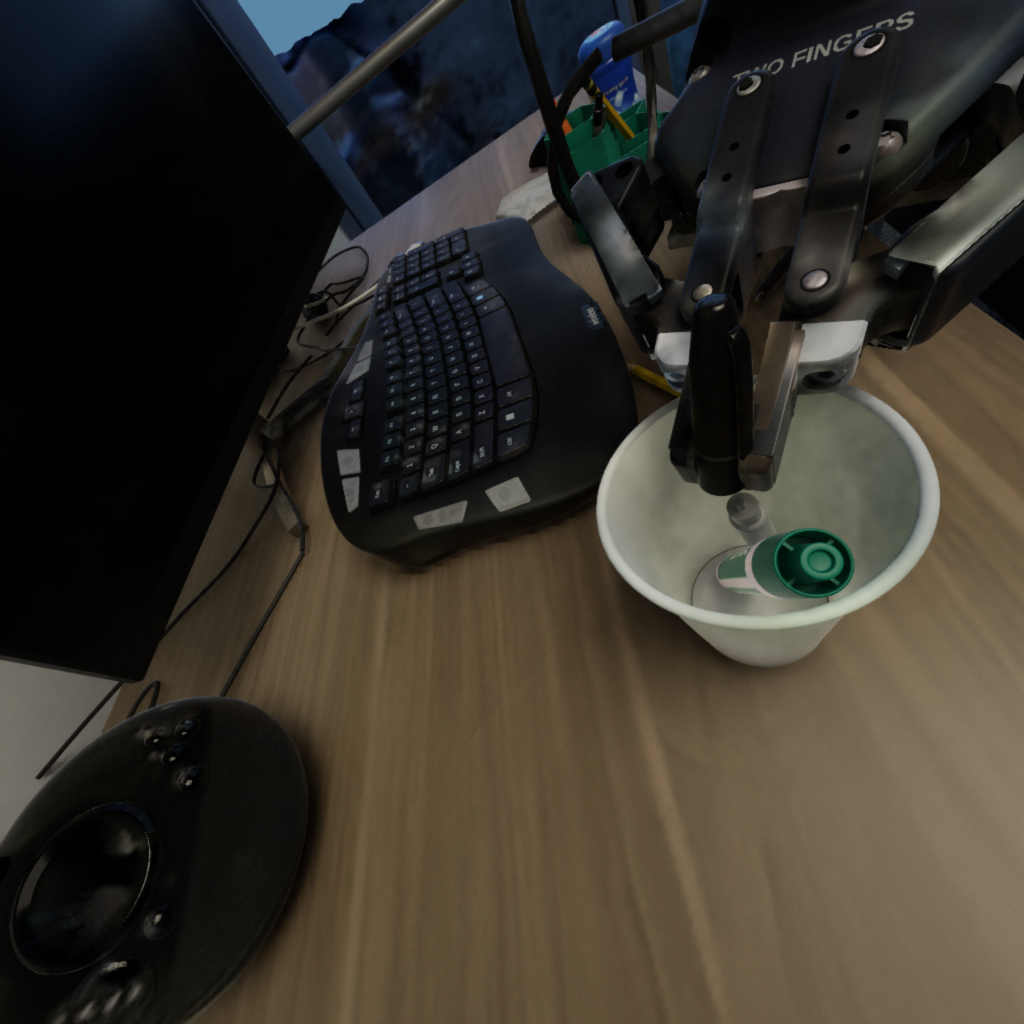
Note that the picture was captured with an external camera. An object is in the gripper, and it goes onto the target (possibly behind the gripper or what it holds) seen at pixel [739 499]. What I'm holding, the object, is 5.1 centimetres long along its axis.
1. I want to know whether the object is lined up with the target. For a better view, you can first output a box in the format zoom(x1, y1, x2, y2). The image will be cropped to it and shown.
zoom(620, 360, 810, 550)
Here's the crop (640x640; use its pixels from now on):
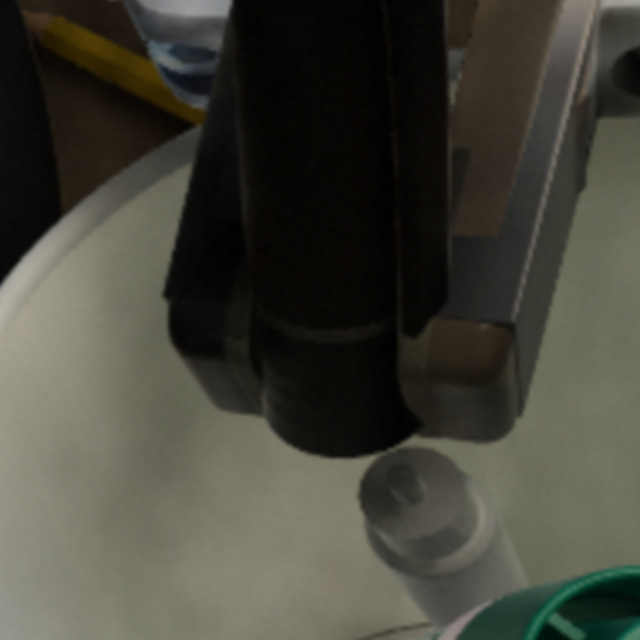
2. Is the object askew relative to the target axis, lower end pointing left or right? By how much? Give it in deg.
4 deg left
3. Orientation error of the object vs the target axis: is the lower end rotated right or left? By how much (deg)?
4 deg left
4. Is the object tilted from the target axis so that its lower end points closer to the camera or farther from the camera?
closer
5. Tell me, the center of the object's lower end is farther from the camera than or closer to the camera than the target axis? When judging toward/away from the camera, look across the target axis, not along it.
closer
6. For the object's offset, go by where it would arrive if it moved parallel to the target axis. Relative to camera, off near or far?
Near
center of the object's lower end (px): (346, 399)
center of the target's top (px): (400, 470)
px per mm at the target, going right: 12.5
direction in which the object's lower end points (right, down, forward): [0.38, 0.60, 0.70]
